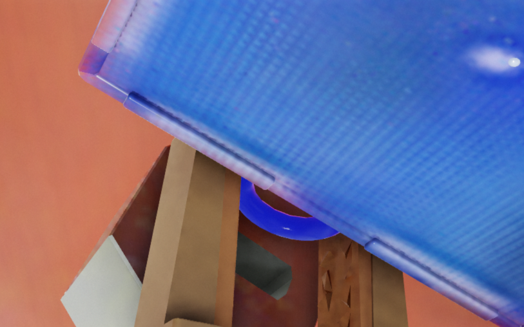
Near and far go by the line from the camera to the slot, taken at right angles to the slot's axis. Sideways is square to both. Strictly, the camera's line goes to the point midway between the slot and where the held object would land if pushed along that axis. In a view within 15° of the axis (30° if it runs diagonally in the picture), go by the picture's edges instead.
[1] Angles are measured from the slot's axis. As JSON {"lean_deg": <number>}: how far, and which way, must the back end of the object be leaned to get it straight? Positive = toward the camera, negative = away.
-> {"lean_deg": -3}
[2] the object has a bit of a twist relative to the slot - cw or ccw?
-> ccw
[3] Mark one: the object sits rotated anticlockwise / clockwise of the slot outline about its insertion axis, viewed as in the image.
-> anticlockwise
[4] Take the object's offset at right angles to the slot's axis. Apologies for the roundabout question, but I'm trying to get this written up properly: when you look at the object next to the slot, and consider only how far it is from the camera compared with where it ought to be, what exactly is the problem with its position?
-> It's too close to the camera
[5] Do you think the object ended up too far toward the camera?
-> Yes
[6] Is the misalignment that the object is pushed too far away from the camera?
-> No
